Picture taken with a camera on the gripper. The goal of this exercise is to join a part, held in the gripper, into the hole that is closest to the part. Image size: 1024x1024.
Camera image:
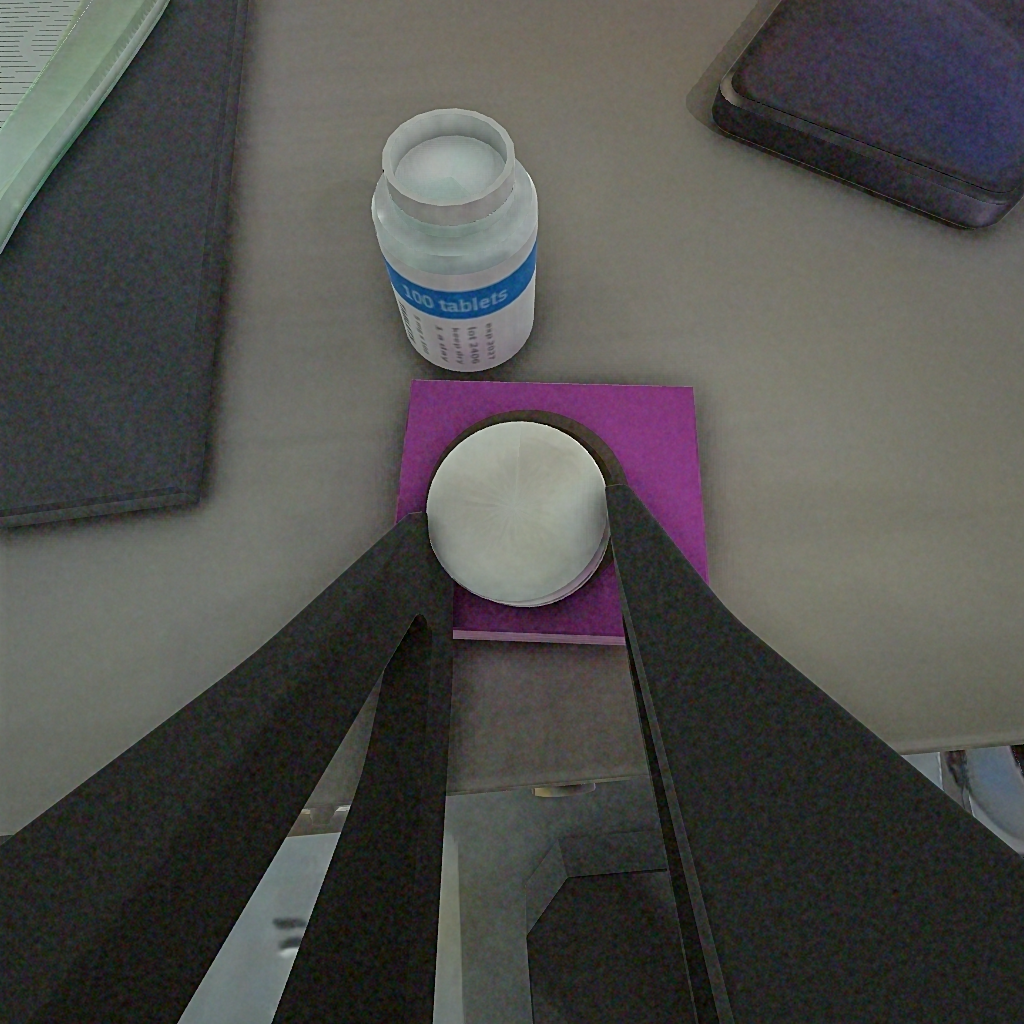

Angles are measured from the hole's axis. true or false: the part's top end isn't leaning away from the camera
true

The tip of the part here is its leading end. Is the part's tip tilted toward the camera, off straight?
No.

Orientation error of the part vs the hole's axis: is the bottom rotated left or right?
right

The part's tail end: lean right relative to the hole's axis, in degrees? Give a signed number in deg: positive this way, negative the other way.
-8

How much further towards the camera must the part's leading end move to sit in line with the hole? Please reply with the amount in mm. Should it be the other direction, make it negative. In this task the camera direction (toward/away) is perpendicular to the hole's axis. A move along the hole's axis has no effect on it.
-5.1

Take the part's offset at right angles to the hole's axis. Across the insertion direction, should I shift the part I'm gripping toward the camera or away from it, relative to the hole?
I should shift it away from the camera.

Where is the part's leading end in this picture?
(525, 522)

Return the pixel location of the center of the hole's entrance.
(527, 499)

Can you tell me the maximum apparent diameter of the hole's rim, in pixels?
177

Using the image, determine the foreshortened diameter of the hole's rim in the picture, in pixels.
165

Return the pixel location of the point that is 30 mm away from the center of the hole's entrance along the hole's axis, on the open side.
(530, 412)

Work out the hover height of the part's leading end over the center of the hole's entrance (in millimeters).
2.9

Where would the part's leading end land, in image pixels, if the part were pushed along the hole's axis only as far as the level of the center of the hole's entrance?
(525, 527)

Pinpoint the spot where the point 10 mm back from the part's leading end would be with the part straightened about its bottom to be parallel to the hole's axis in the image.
(526, 501)
